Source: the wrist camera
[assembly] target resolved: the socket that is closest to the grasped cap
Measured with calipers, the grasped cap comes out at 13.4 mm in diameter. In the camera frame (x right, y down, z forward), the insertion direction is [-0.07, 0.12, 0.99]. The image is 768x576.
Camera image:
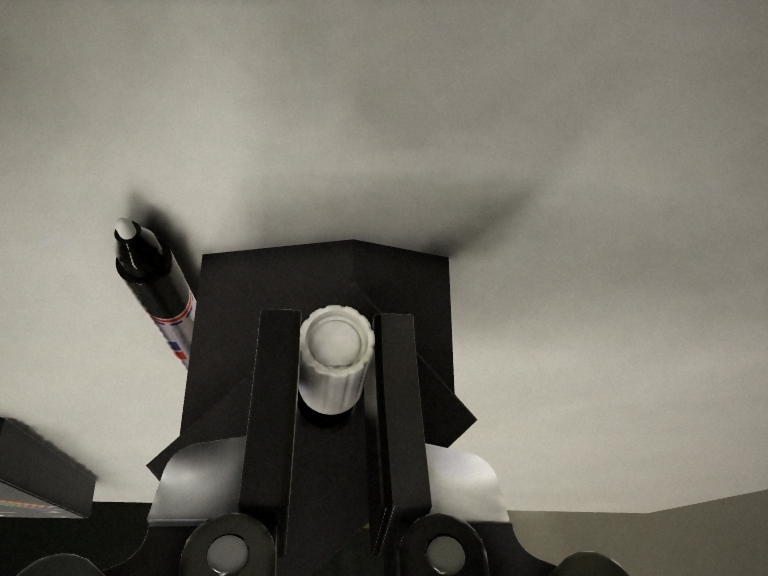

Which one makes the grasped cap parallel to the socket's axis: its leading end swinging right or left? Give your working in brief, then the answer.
Leading end at x=330, y=382
20 mm back along its center line: x=335, y=353
If it were straight, that would be at x=329, y=385
The difference has a component of 5.1 px right
At about 5.65 px/mm, that's 5.1 / 5.65 = 0.9 mm
Its back end leans asin(0.9 / 20) = 3° that way, so its leading end points left
=> right
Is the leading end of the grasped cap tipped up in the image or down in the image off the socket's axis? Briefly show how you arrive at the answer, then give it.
Leading end at x=330, y=382
20 mm back along its center line: x=335, y=353
If it were straight, that would be at x=329, y=385
The difference has a component of 32.0 px up in the image
At about 5.68 px/mm, that's 32.0 / 5.68 = 5.6 mm
Its back end leans asin(5.6 / 20) = 16° that way, so its leading end points down in the image
=> down
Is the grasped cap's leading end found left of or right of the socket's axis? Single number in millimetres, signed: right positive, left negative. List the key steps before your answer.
Leading end at x=330, y=382, socket at x=324, y=402
Gap along the axis ≈ 12.0 mm
Pushed straight in, it lands at x=331, y=381
Its miss has a component of 7.1 px right
Scale that way ≈ 4.5 px/mm
Offset = 7.1 / 4.5 = 1.6 mm
=> 1.6
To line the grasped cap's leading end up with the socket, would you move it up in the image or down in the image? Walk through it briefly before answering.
Leading end at x=330, y=382, socket at x=324, y=402
Gap along the axis ≈ 12.0 mm
Pushed straight in, it lands at x=331, y=381
Its miss has a component of 20.7 px up in the image
Scale that way ≈ 4.53 px/mm
Offset = 20.7 / 4.53 = 4.6 mm
=> down
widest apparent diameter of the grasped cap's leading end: 65 px
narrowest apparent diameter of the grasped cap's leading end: 63 px
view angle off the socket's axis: 3 degrees
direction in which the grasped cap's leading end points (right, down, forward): [-0.11, 0.39, 0.91]
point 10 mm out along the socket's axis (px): x=323, y=404
